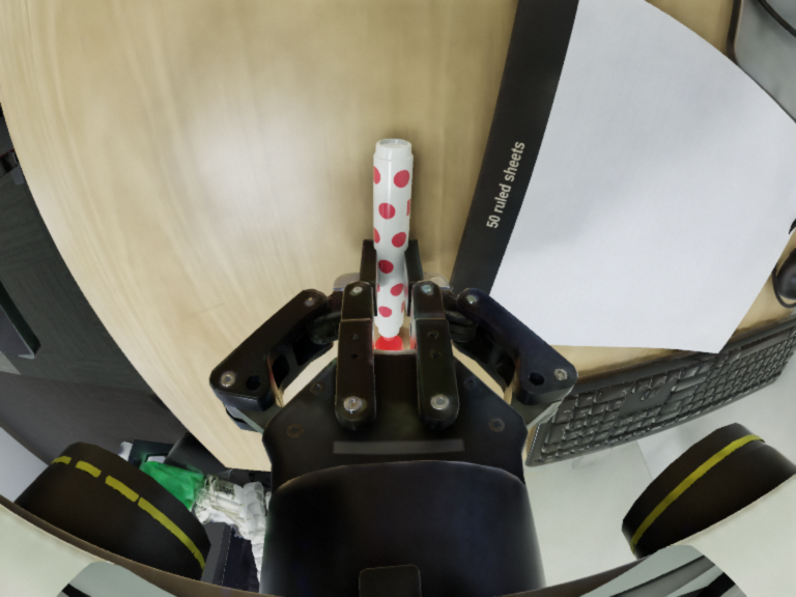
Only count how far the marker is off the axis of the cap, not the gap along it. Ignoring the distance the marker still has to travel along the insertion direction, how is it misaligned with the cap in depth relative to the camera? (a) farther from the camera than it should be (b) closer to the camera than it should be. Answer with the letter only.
a
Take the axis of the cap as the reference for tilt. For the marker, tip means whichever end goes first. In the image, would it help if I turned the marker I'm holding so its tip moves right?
Yes
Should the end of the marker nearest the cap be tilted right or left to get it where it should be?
right
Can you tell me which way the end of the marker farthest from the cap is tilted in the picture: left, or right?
Right
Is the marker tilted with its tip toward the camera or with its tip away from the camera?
It's tilted 2° with its tip away from the camera.
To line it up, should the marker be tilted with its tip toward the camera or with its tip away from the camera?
Tilt it 2° with its tip toward the camera.
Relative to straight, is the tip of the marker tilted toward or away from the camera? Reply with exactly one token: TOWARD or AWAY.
AWAY
